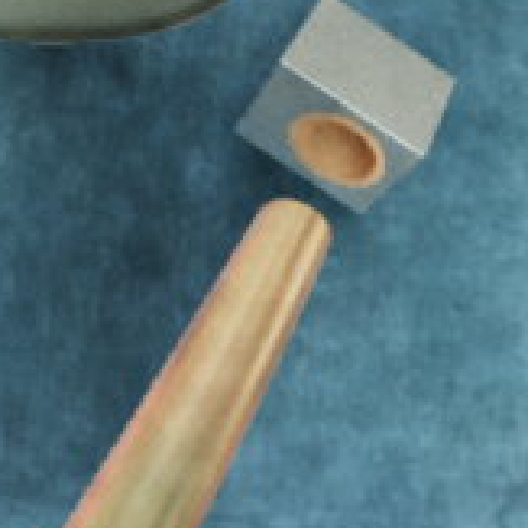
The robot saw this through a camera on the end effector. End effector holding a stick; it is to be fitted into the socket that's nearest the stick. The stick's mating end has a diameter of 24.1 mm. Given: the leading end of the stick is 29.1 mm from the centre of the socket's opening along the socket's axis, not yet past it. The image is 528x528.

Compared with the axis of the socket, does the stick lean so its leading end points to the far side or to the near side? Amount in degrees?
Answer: far side, 11.8 deg
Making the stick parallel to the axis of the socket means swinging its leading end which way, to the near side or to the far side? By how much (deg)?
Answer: near side, 11.8 deg
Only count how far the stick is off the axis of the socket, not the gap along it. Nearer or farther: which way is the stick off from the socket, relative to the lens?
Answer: Farther
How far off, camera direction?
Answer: 5 mm too far from the camera.
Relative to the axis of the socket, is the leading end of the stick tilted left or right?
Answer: left
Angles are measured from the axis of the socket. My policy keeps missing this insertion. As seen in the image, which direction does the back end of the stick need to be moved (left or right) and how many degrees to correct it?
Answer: Left, 1.6 degrees
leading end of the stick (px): (294, 227)
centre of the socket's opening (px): (336, 151)
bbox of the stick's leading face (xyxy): [258, 197, 331, 255]
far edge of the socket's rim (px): (324, 172)
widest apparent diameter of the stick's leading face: 77 px
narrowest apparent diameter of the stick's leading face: 52 px
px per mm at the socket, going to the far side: 1.9
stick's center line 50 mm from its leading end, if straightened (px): (215, 366)
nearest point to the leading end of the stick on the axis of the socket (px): (298, 220)
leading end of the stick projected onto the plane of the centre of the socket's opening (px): (332, 158)
